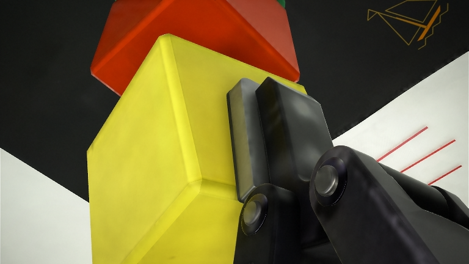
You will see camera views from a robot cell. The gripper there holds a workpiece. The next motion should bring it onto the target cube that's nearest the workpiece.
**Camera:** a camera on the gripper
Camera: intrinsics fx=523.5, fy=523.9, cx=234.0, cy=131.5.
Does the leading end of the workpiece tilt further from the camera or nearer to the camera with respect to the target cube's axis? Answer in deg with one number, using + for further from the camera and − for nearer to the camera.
-8
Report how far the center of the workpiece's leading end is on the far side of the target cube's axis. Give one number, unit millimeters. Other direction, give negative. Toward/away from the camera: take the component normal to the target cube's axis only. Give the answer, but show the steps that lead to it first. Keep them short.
Leading end at [195, 117], target cube at [196, 77]
Gap along the axis ≈ 17.8 mm
Pushed straight on, it lands at [197, 83]
Its miss has a component of 5.7 px further from the camera
Scale that way ≈ 2.56 px/mm
Offset = 5.7 / 2.56 = 2.2 mm
Final answer: +2.2
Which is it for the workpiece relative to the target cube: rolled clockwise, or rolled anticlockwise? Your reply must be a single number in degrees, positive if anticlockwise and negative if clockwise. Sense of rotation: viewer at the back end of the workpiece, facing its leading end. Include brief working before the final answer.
Across its leading end, its midline runs from [119, 95] to [258, 135]
Matched to the target cube, that would run from [132, 80] to [246, 146]
So it's rolled about 15° anticlockwise
Final answer: +15
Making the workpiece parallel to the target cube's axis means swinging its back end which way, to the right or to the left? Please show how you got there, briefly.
Leading end at [195, 117]
30 mm back along its center line: [215, 198]
If it were straight, that would be at [191, 189]
The difference has a component of 25.0 px to the right
At about 3.85 px/mm, that's 25.0 / 3.85 = 6.5 mm
Its back end leans asin(6.5 / 30) = 13° that way, so its leading end points to the left
Final answer: Left
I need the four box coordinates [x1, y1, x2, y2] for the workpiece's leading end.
[85, 28, 305, 180]
